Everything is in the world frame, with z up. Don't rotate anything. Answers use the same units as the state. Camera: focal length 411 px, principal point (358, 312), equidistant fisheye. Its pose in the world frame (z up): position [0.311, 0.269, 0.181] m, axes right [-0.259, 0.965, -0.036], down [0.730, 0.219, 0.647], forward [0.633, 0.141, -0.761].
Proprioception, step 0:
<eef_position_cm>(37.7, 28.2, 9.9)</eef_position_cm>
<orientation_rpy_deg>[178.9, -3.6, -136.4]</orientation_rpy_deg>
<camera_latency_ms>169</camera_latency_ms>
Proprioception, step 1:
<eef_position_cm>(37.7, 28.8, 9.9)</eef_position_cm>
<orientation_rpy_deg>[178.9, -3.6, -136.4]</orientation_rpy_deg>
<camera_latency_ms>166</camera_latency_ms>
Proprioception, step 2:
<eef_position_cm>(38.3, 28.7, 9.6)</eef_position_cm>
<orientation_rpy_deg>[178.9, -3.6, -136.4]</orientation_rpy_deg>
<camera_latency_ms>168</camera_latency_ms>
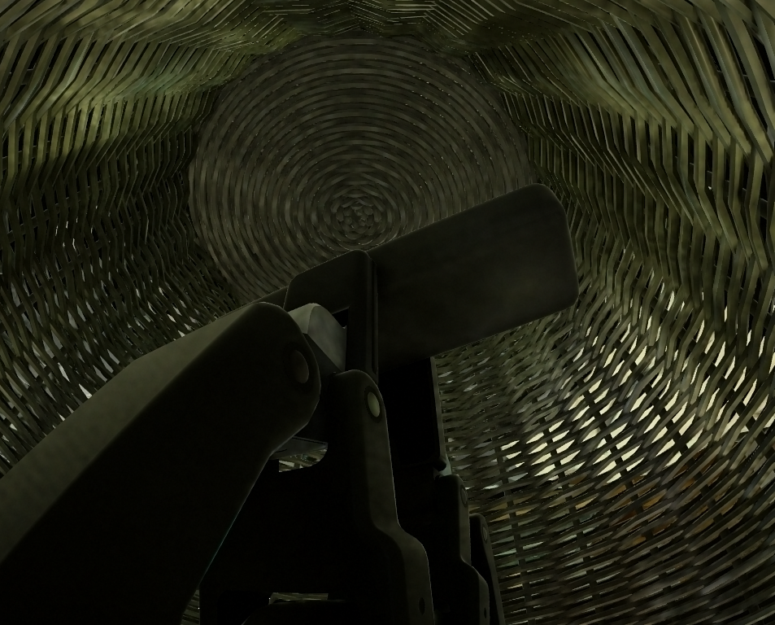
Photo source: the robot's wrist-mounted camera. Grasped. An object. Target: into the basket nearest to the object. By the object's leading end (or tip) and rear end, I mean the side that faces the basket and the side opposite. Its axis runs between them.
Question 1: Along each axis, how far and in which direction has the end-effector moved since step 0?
(0.6, 0.5, -0.3)
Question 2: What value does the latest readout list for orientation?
[178.9, -3.6, -136.4]
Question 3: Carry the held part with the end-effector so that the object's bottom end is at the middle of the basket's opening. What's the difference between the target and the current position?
(2.5, -0.8, -0.9)
